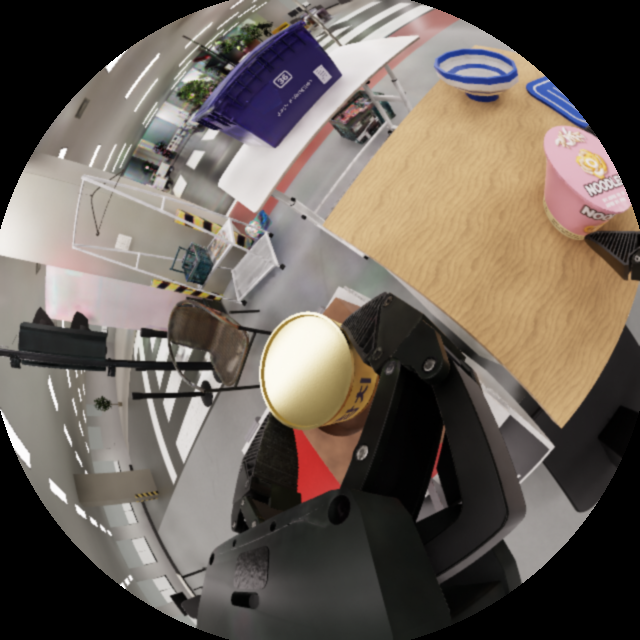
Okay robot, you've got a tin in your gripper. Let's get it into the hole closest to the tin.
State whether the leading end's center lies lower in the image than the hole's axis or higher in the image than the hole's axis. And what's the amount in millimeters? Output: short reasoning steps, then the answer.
Leading end at (332, 373), hole at (334, 392)
Gap along the axis ≈ 11.7 mm
Pushed straight in, it lands at (340, 372)
Its miss has a component of 18.5 px toward the top of the picture
Scale that way ≈ 1.22 px/mm
Offset = 18.5 / 1.22 = 15.2 mm
=> higher, 15.2 mm
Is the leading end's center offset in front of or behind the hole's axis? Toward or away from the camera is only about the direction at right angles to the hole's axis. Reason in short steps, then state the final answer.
Leading end at (332, 373), hole at (334, 392)
Gap along the axis ≈ 11.7 mm
Pushed straight in, it lands at (340, 372)
Its miss has a component of 10.1 px toward the viewer
Scale that way ≈ 1.05 px/mm
Offset = 10.1 / 1.05 = 9.6 mm
=> in front
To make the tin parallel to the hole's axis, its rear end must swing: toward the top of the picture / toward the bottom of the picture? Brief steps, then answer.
Leading end at (332, 373)
30 mm back along its center line: (308, 371)
If it were straight, that would be at (307, 376)
The difference has a component of 5.2 px toward the top of the picture
At about 1.52 px/mm, that's 5.2 / 1.52 = 3.4 mm
Its rear end leans asin(3.4 / 30) = 7° that way, so its leading end points toward the bottom of the picture
=> down
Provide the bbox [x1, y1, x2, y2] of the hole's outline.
[299, 346, 377, 436]
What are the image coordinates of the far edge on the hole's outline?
(300, 397)
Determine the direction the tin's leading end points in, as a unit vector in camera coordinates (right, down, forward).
[0.58, 0.24, 0.78]
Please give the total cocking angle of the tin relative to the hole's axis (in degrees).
7°
